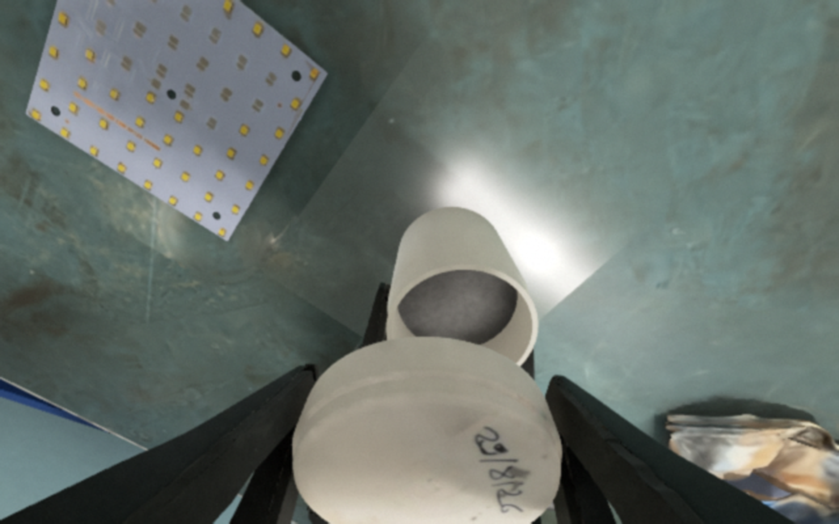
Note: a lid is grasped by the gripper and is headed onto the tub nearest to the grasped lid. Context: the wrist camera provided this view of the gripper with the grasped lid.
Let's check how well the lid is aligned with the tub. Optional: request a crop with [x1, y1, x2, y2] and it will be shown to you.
[230, 124, 630, 524]
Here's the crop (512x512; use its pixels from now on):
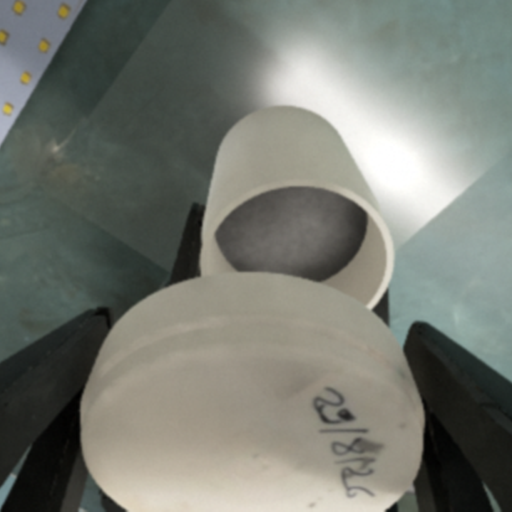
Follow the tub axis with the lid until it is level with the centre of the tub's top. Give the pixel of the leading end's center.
(251, 277)
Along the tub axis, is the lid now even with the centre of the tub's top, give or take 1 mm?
no
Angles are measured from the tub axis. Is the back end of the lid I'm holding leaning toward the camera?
No.
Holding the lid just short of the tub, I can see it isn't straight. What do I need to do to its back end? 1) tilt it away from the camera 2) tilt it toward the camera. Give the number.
2
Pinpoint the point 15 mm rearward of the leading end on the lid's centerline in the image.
(250, 462)
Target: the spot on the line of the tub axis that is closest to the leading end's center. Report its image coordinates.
(312, 374)
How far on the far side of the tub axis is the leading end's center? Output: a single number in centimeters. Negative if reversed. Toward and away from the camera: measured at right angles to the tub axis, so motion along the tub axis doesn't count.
0.25
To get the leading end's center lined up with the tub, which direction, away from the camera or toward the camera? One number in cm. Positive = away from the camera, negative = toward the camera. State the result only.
-0.25
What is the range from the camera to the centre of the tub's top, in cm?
12.8 cm
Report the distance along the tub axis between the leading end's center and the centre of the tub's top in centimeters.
3.63 cm
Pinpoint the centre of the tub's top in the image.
(296, 267)
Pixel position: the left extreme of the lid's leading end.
(103, 391)
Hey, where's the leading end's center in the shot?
(251, 386)
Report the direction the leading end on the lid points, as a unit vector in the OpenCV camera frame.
[0.03, -0.49, 0.87]
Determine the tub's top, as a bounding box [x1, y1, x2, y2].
[200, 180, 394, 339]
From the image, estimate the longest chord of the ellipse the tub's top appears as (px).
194 px
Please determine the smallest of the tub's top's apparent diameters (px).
159 px
